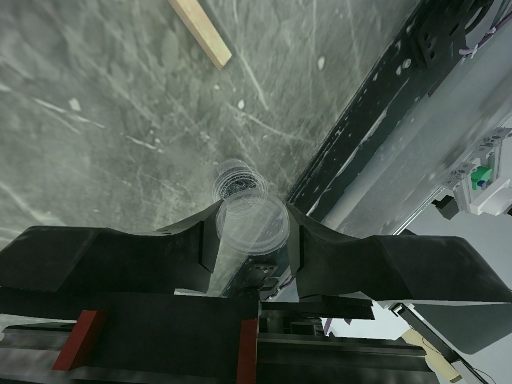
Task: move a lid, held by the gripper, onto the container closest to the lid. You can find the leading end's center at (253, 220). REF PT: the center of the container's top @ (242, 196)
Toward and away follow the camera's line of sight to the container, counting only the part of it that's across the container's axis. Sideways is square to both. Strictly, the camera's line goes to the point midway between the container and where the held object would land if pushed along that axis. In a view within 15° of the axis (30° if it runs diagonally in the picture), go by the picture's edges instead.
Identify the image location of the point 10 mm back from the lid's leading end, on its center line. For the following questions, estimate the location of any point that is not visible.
(252, 228)
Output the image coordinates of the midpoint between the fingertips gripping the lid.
(254, 199)
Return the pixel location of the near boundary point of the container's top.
(232, 178)
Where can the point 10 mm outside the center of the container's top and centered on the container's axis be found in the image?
(245, 201)
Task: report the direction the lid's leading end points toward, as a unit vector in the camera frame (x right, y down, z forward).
[0.05, -0.47, 0.88]
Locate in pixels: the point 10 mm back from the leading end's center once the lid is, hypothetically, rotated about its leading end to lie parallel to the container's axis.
(257, 227)
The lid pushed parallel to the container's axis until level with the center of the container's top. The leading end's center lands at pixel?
(240, 196)
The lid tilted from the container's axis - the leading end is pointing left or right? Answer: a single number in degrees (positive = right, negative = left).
+20
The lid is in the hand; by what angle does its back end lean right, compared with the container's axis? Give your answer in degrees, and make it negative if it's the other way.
-20
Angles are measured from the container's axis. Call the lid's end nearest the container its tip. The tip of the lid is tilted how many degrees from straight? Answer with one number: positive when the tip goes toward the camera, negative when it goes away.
-11°
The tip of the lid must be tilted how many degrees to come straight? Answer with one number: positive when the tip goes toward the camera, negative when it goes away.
+11°
